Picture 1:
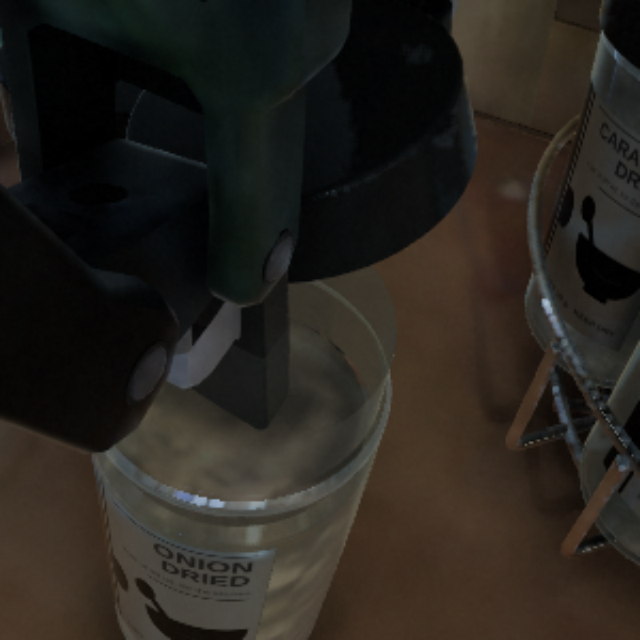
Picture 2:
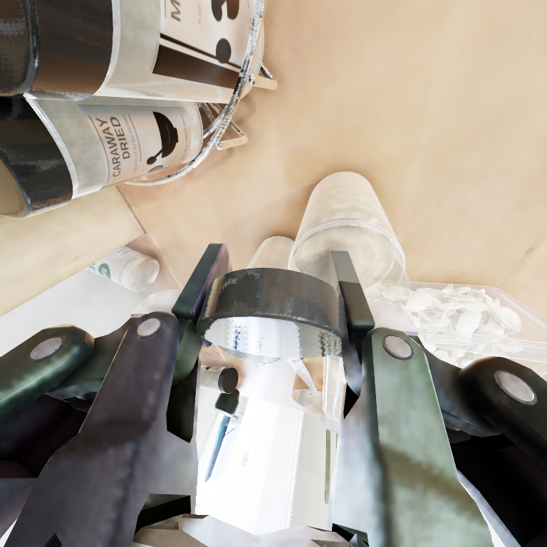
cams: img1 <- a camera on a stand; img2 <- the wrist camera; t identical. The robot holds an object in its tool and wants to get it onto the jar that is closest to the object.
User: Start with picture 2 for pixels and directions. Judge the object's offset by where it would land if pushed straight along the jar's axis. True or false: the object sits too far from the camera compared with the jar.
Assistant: True
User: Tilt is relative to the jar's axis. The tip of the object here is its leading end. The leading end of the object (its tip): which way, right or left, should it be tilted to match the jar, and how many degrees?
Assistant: Right, 9°
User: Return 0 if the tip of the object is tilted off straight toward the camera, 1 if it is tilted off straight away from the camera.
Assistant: 0
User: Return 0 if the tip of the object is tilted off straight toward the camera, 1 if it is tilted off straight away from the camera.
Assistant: 0
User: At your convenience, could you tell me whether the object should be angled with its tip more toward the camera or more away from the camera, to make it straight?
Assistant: Away
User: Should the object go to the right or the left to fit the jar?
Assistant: It should go to the right.
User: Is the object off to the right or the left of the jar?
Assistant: It's off to the left.
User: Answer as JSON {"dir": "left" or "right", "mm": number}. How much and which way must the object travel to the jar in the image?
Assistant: {"dir": "right", "mm": 21.4}
